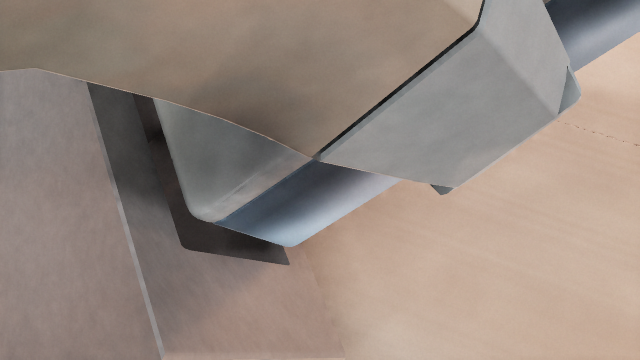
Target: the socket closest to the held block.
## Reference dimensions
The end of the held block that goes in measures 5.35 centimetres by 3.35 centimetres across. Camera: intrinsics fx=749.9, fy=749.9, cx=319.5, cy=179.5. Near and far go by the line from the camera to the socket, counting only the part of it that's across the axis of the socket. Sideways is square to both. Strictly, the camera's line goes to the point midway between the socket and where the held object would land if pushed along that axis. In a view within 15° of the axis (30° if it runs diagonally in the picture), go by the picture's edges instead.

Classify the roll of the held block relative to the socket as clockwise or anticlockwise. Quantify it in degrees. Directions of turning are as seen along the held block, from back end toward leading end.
1° clockwise

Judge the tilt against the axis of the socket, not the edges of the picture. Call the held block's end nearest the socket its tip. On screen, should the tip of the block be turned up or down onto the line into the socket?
down

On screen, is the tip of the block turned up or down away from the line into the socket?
up

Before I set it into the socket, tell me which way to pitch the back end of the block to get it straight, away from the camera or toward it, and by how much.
Toward the camera by 4°

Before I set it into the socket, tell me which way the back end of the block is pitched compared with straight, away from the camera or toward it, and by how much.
Away from the camera by 4°

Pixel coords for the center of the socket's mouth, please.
(203, 152)

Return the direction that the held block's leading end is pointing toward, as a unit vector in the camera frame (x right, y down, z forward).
[-0.79, 0.51, 0.33]

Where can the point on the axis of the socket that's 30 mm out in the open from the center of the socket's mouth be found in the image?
(302, 72)

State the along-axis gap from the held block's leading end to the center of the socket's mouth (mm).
2.2

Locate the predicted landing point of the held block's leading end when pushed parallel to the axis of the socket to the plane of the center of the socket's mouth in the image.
(198, 143)

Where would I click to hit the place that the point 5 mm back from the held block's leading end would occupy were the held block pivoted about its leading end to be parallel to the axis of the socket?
(221, 125)
